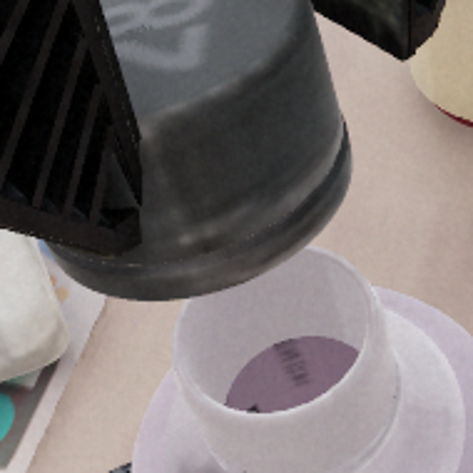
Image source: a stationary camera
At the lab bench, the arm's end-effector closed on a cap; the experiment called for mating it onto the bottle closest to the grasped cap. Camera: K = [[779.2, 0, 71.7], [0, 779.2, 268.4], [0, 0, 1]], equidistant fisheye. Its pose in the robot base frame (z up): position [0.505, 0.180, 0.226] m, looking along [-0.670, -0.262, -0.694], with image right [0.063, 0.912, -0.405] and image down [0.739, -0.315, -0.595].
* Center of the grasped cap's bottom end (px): (196, 186)
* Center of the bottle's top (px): (272, 327)
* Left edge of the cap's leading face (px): (48, 242)
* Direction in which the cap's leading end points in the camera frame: [0.37, 0.70, 0.61]
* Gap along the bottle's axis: 20.5 mm
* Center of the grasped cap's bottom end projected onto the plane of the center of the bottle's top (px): (247, 306)
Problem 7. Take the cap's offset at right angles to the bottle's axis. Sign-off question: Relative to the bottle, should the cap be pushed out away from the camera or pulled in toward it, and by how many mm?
In toward the camera, 4.1 mm
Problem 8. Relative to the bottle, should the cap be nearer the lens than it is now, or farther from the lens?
Nearer
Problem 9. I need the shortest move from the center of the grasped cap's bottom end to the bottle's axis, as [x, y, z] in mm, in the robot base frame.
[3.9, 2.1, 0.0]
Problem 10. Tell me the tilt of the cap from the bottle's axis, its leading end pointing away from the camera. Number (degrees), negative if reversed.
-7.2
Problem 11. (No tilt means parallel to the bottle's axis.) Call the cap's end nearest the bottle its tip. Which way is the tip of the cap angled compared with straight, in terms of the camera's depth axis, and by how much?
Toward the camera, 7.2°
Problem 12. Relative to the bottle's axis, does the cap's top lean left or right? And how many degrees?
Right, 3.3 degrees
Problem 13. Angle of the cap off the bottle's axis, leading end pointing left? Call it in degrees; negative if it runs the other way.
3.3
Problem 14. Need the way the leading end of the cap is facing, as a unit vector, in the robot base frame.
[0.13, -0.05, -0.99]
